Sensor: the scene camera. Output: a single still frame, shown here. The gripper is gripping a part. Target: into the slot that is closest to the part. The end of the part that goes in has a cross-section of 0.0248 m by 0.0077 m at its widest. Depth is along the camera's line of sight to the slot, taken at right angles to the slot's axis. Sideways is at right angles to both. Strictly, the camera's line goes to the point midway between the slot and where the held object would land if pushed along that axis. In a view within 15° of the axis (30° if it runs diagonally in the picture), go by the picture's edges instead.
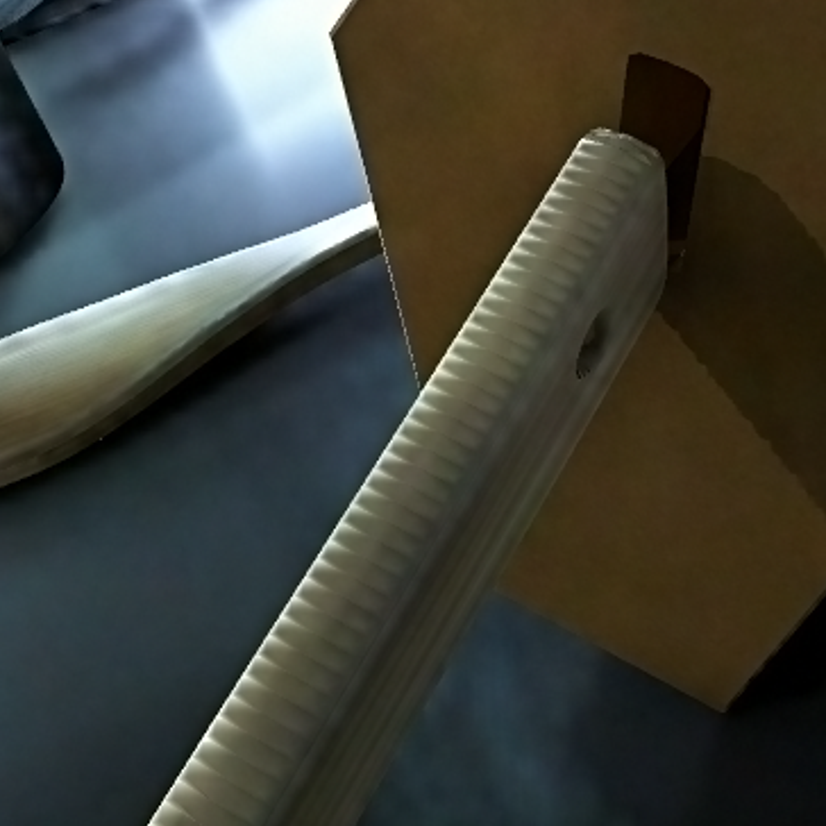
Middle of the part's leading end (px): (639, 197)
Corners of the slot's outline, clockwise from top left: (628, 47), (712, 78), (679, 280), (605, 248)
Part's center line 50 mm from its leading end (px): (349, 647)
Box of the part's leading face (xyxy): [602, 119, 672, 268]
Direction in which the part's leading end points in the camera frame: [0.50, -0.72, 0.48]
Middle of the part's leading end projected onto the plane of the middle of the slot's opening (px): (651, 182)
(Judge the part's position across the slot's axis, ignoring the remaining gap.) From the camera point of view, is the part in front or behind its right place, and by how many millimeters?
Behind, 2 mm
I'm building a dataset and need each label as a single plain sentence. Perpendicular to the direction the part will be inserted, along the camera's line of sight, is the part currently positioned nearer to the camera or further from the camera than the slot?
It is positioned further from the camera.
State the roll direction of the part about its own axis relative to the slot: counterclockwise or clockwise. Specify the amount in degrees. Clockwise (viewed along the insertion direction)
Counterclockwise, 1°
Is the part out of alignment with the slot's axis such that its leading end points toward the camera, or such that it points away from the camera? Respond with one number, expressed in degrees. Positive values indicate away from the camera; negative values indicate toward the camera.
-13
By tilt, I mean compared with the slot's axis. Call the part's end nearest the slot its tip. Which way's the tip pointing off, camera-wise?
Toward the camera.
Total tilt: 14°
